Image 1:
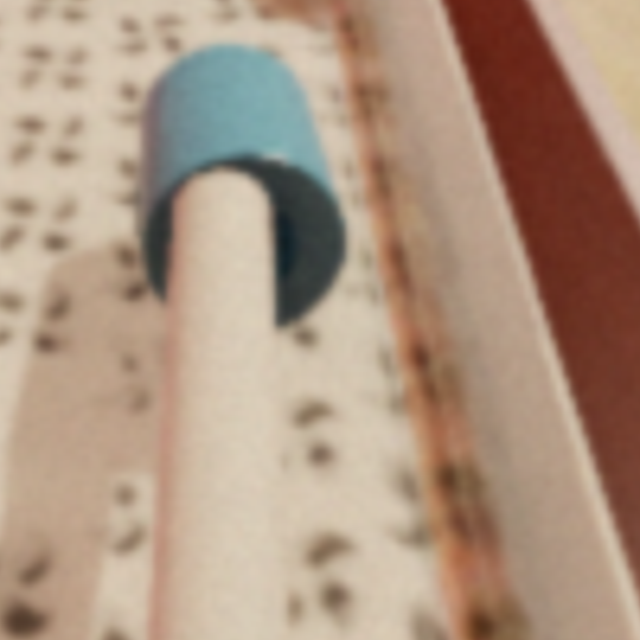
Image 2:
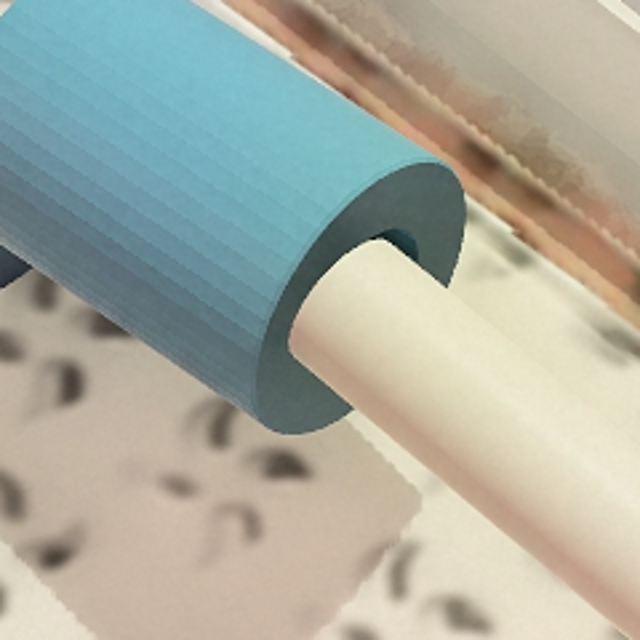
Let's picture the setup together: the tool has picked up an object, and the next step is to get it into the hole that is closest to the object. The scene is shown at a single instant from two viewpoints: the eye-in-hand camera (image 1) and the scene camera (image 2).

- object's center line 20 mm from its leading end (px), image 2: (481, 415)
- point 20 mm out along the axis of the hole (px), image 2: (507, 394)
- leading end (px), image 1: (222, 211)
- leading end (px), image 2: (341, 299)
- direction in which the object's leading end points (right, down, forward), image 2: [-0.73, -0.58, 0.35]
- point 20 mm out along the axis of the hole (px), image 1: (256, 317)

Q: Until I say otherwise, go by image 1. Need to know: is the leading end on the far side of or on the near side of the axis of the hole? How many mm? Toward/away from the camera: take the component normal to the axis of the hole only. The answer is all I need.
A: 8.7 mm to the near side

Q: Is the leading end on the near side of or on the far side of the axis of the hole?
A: near side
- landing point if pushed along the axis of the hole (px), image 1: (221, 203)
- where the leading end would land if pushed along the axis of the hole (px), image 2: (324, 287)

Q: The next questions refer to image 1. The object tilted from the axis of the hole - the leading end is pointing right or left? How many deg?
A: 5° right

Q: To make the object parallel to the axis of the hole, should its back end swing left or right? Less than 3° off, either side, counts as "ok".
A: right
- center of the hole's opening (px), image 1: (245, 248)

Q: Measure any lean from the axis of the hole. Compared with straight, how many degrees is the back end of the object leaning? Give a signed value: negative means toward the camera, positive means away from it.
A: +5°

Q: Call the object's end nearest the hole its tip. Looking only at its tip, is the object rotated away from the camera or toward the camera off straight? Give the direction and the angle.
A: Toward the camera, 5°
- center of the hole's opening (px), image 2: (363, 299)
